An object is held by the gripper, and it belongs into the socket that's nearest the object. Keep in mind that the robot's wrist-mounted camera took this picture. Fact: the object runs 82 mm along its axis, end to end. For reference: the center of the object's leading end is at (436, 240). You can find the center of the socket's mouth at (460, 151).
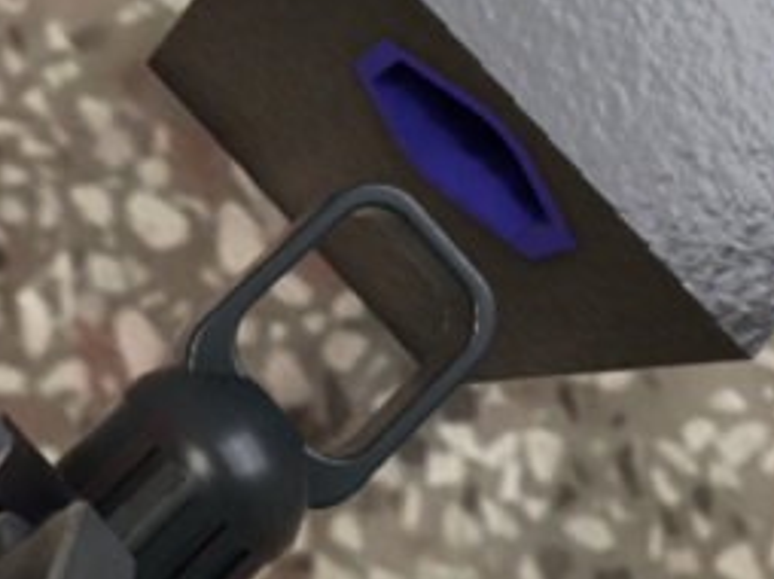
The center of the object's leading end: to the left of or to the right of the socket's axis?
Right
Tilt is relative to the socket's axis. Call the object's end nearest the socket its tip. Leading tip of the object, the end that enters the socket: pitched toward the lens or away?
Toward the lens
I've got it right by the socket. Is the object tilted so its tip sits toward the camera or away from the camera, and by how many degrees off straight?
Tip toward the camera, 4°
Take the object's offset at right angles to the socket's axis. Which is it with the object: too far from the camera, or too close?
Too close to the camera, 10.6 mm.
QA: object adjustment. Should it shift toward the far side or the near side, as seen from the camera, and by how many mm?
Far side, 10.6 mm
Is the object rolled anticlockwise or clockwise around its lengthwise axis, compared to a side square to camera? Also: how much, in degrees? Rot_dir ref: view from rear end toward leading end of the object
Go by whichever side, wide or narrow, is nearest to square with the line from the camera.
Clockwise, 11°
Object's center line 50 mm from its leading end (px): (154, 519)
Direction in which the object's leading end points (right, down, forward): [0.72, -0.62, 0.30]
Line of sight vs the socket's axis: 64°
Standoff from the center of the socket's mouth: 17.0 mm
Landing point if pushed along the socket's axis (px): (516, 156)
